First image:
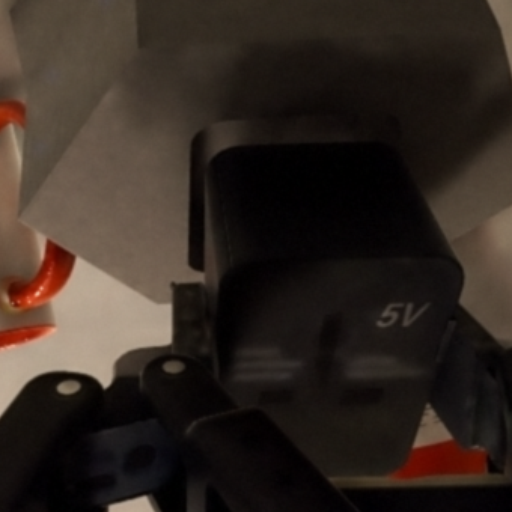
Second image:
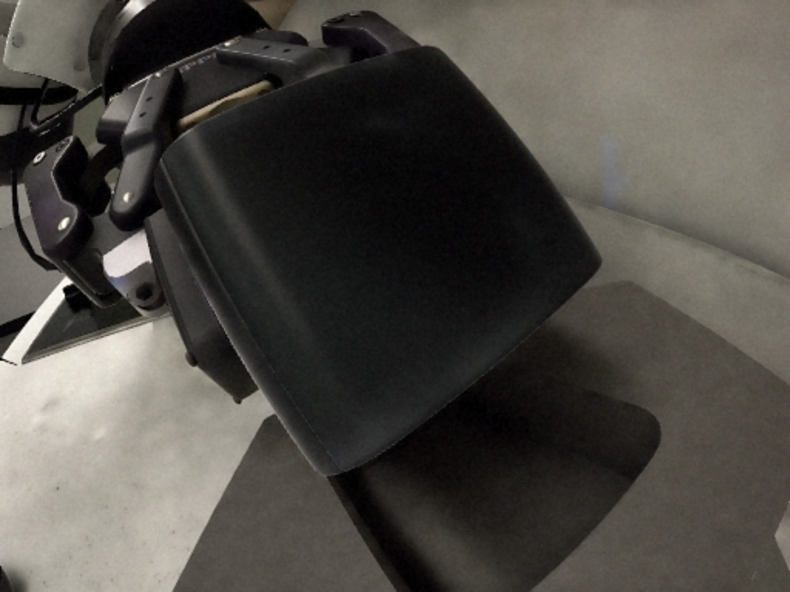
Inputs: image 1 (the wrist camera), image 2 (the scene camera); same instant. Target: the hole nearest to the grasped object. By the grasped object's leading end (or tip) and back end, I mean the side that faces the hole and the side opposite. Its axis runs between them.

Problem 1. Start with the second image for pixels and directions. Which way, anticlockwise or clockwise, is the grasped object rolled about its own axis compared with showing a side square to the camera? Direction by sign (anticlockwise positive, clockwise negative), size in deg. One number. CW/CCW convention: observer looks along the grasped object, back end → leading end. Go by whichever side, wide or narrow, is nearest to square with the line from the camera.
15
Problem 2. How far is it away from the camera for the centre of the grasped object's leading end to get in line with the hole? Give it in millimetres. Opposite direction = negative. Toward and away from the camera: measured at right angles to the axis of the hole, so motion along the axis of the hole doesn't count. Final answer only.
-0.6
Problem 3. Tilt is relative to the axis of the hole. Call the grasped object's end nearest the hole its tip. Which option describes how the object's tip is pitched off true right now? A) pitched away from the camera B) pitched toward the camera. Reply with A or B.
B
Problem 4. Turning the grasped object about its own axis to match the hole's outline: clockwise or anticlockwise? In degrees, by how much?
0°
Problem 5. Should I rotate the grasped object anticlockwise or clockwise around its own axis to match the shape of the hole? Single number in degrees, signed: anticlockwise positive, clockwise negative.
0
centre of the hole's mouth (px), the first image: (281, 206)
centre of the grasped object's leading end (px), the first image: (293, 262)
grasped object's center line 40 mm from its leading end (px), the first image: (323, 386)
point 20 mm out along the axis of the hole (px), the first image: (292, 270)
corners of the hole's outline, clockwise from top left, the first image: (190, 122), (413, 110), (344, 265), (187, 274)
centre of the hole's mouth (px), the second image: (445, 436)
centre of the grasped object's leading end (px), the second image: (414, 369)
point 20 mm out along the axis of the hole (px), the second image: (408, 361)
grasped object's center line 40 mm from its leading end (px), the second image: (304, 205)
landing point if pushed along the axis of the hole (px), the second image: (446, 434)
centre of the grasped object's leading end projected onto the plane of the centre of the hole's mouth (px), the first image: (283, 205)
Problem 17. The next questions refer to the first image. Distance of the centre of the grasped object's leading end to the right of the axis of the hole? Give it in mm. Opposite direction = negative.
0.6
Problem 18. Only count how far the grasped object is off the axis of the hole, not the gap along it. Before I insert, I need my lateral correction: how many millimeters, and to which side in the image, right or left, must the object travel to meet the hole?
0.6 mm, left
